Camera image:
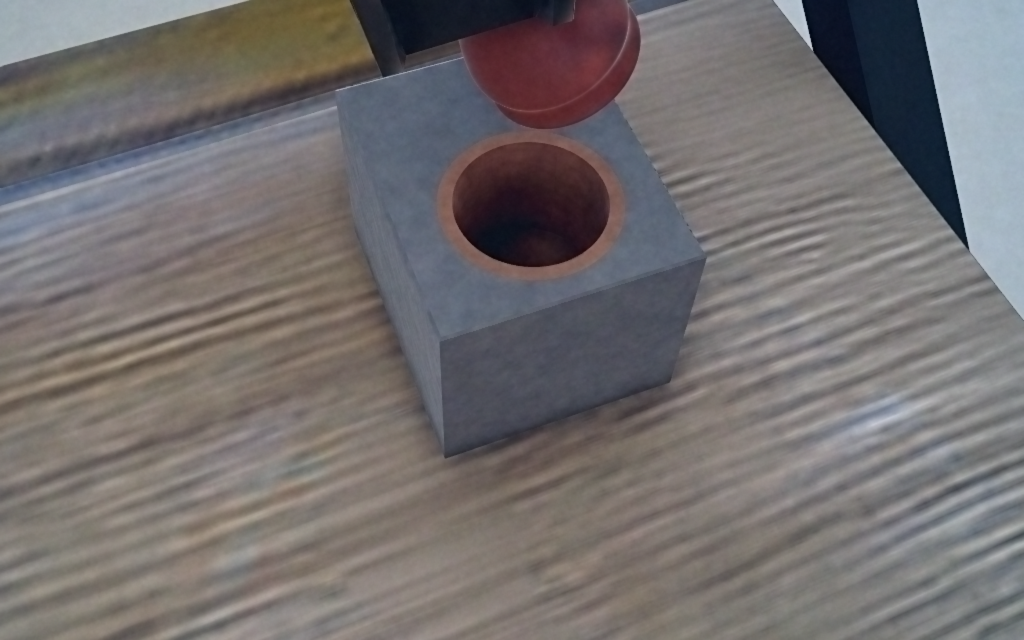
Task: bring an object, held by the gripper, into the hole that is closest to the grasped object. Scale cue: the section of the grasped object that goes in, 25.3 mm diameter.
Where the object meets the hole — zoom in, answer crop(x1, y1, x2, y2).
crop(290, 0, 750, 460)
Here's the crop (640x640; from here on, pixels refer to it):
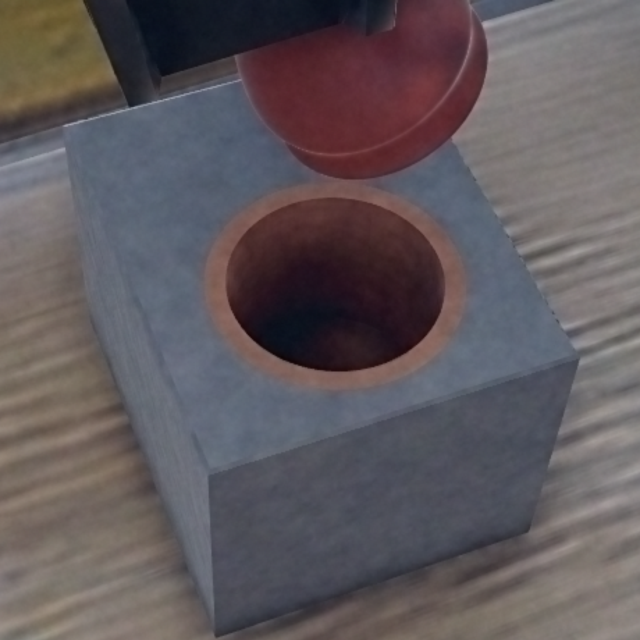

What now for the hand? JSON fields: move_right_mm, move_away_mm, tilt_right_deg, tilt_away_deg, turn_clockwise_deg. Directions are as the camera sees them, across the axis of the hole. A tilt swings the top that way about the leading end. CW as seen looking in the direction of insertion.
{"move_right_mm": -3.6, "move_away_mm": 0.5, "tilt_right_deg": 25, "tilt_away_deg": 11, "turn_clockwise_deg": 0}

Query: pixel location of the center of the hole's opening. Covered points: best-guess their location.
(335, 281)

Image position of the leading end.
(382, 83)

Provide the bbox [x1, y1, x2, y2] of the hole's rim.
[226, 198, 445, 370]

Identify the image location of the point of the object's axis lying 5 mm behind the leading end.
(364, 58)

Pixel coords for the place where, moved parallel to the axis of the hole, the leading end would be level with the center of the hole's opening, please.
(363, 286)
